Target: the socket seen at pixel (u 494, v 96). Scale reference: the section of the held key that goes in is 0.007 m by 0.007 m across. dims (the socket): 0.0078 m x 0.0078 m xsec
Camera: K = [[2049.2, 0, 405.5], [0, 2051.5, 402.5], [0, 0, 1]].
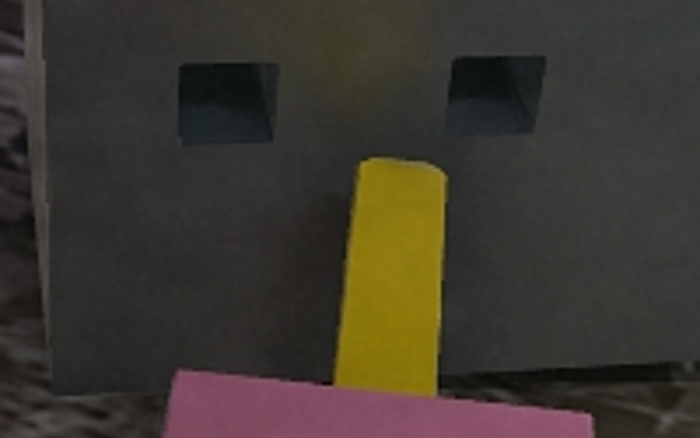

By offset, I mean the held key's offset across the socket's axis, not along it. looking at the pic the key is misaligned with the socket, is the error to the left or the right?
to the left
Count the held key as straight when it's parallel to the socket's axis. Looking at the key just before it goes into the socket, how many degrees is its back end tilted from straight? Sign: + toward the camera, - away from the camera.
+9°
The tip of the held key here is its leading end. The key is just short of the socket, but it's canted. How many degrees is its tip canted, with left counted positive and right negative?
-11°
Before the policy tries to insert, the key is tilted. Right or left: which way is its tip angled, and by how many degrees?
Right, 11 degrees
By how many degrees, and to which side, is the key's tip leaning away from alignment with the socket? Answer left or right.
11 degrees, right
